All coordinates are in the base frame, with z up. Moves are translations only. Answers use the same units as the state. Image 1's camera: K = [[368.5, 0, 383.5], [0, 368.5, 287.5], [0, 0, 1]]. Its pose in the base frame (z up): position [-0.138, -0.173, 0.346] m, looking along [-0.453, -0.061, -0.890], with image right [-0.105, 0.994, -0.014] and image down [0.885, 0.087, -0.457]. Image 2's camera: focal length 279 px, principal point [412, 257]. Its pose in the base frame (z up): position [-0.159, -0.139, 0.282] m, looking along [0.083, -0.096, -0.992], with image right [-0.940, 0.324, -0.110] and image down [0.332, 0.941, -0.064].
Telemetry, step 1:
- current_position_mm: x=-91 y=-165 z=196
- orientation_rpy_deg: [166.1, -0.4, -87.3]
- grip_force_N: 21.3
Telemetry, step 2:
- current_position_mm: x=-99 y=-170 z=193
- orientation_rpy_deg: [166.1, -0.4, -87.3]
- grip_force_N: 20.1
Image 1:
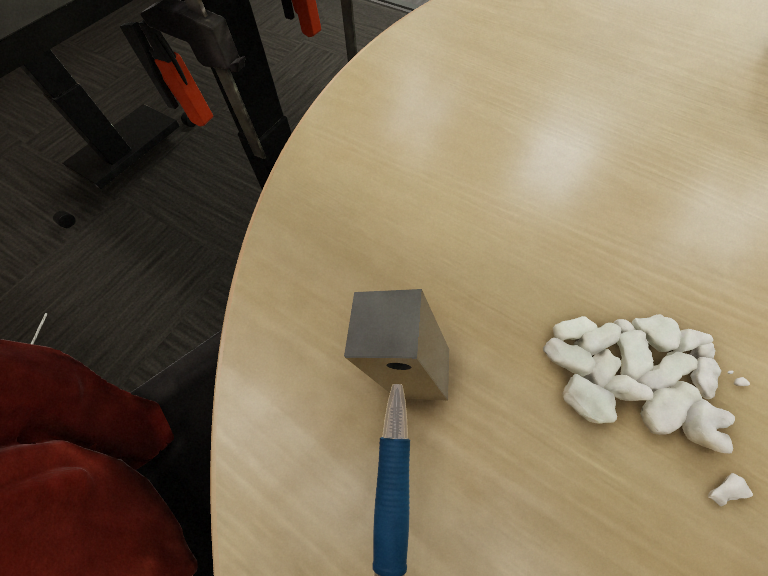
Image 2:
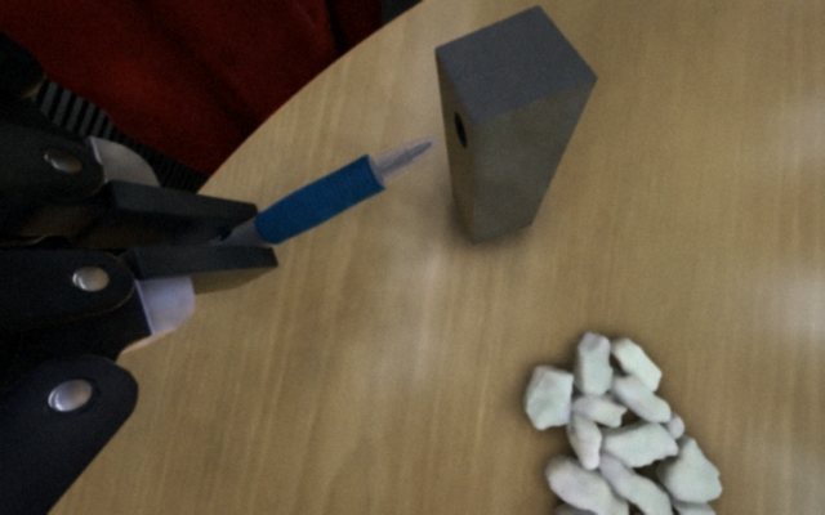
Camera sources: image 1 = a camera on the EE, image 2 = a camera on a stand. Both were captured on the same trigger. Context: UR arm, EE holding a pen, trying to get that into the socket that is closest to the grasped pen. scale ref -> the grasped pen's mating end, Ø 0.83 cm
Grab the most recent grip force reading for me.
20.1 N

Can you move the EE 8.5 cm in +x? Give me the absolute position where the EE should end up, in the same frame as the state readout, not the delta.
x=-14 y=-170 z=193
